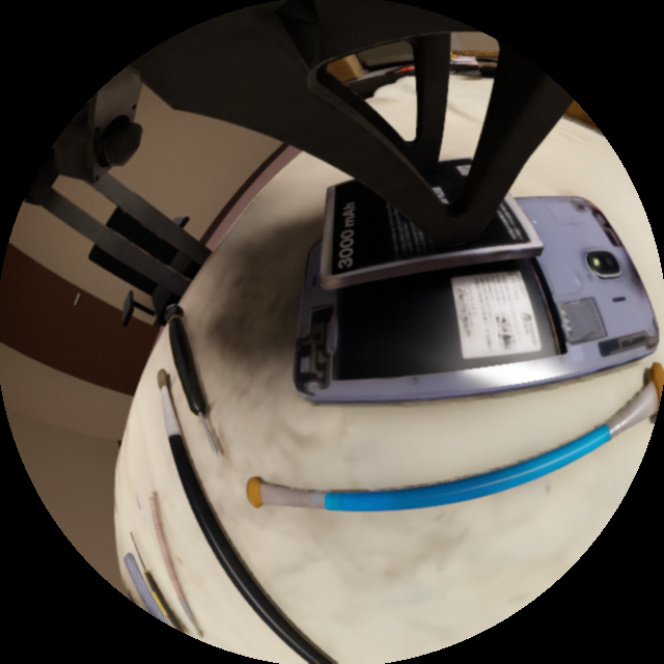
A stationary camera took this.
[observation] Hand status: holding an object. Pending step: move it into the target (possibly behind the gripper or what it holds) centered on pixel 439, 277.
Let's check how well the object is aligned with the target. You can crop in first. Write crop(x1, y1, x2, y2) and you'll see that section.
crop(210, 100, 590, 480)
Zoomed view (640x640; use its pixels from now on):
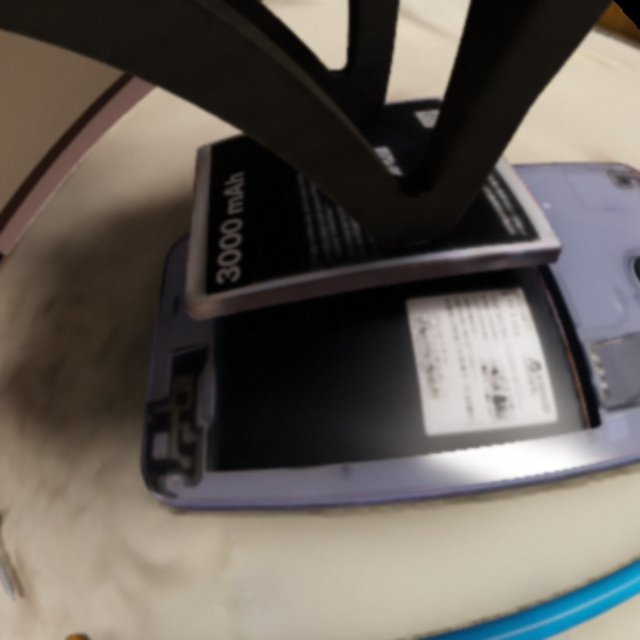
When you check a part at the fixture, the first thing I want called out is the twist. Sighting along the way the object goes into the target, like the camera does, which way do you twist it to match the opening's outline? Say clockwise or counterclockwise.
clockwise
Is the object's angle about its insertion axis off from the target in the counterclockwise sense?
Yes.
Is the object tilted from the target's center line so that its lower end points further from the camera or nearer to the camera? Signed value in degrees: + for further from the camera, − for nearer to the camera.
0
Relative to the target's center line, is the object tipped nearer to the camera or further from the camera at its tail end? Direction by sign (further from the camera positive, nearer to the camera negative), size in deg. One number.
0
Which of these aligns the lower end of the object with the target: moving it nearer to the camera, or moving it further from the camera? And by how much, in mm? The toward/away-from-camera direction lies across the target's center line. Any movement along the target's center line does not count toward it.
29.3 mm nearer
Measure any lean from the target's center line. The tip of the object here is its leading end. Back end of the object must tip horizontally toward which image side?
Left
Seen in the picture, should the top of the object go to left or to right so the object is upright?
left
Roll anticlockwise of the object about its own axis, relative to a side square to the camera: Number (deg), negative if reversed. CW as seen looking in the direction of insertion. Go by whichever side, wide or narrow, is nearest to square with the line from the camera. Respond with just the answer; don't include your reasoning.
+6
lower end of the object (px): (351,185)
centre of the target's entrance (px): (387,298)
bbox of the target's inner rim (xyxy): [205, 176, 604, 473]
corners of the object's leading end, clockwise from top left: (203,159), (451,107), (558,264), (193,322)
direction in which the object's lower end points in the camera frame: [0.40, 0.37, 0.84]
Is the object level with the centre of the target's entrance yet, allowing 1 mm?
no
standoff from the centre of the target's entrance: 7.0 mm
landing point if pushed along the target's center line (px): (356,206)
